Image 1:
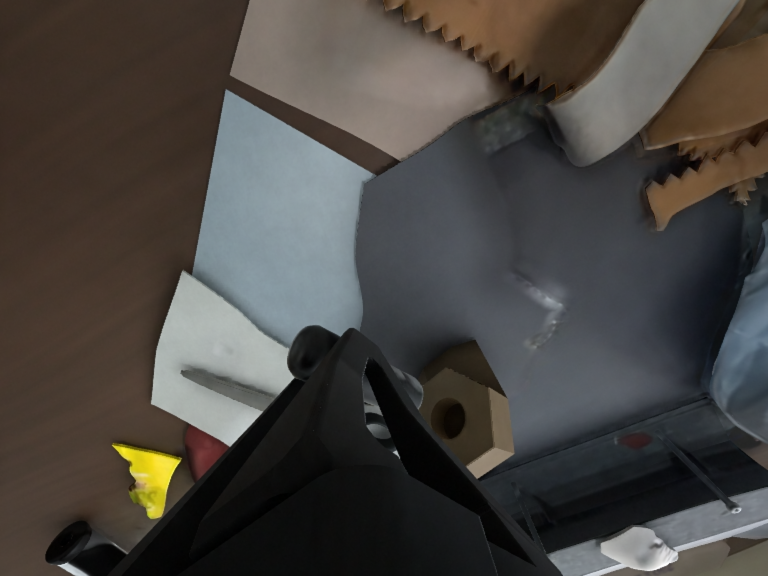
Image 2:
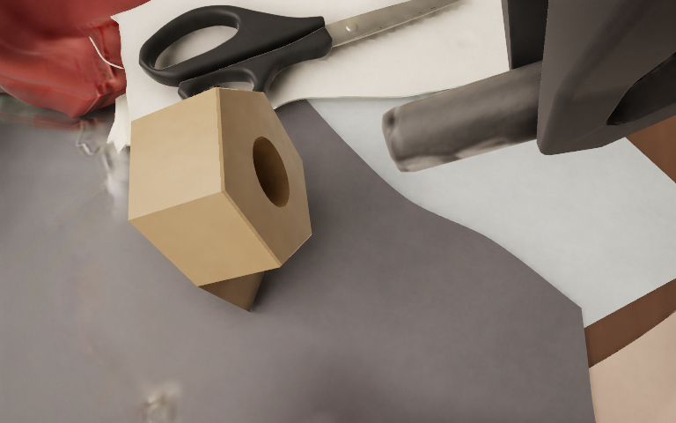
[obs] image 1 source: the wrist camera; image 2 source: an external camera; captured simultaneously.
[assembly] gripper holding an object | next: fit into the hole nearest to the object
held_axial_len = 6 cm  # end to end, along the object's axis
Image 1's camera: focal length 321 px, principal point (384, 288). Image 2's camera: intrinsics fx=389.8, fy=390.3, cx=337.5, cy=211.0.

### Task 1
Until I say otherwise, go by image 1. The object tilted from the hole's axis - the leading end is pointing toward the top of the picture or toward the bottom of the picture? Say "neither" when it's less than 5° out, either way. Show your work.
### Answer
Leading end at (411, 398)
50 mm back along its center line: (322, 359)
If it were straight, that would be at (325, 364)
The difference has a component of 3.5 px toward the top of the picture
At about 3.16 px/mm, that's 3.5 / 3.16 = 1.1 mm
Its rear end leans asin(1.1 / 50) = 1° that way, so its leading end points toward the bottom of the picture
Answer: neither

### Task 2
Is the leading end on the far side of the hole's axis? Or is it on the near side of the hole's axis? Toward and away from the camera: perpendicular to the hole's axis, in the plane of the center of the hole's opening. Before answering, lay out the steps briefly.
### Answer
Image 1: leading end at (411, 398), hole at (447, 417)
Image 2: leading end at (386, 144), hole at (272, 172)
Let g be the gap along the axis, d the offset away from image 1's camera, and s the offset downward in image 1
s ≈ -2.2 mm
In image 1 it looks 16.4 mm out along the axis: 0.49 g + 0.87 d + 0.01 s = 16.4
In image 2 it looks 28.5 mm out along the axis: 0.91 g + 0.4 d - 0.08 s = 28.5
Solving: g = 30.3 mm, d = 1.8 mm
Answer: Far side

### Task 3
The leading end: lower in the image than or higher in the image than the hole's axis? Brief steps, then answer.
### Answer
Leading end at (411, 398), hole at (447, 417)
Gap along the axis ≈ 30.3 mm
Pushed straight in, it lands at (445, 412)
Its miss has a component of 4.8 px toward the top of the picture
Scale that way ≈ 2.16 px/mm
Offset = 4.8 / 2.16 = 2.2 mm
Answer: Higher

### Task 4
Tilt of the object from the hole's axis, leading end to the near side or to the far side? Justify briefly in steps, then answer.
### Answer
Leading end at (411, 398)
50 mm back along its center line: (322, 359)
If it were straight, that would be at (325, 364)
The difference has a component of 5.2 px to the far side
At about 1.89 px/mm, that's 5.2 / 1.89 = 2.8 mm
Its rear end leans asin(2.8 / 50) = 3° that way, so its leading end points to the near side
Answer: Near side

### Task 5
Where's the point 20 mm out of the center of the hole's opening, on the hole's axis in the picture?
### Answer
(425, 409)

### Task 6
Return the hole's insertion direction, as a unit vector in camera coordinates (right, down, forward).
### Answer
[0.61, 0.45, 0.65]

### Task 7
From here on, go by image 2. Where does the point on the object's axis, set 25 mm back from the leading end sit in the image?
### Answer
(491, 113)

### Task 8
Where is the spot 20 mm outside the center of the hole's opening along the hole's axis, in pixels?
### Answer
(343, 149)

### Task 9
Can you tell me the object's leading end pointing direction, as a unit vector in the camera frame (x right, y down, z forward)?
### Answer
[-0.94, 0.25, 0.23]

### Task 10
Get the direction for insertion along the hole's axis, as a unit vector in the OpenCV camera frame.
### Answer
[-0.93, 0.25, 0.29]

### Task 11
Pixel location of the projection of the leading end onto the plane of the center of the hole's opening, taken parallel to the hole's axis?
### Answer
(277, 177)

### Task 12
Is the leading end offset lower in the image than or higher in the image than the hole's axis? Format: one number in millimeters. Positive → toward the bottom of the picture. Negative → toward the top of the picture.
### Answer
1.8

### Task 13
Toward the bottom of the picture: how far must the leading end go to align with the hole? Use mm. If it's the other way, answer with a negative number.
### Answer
-1.8

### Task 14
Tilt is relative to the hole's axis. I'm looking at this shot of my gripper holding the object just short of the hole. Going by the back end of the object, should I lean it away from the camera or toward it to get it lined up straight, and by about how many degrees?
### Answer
Toward the camera, 3°
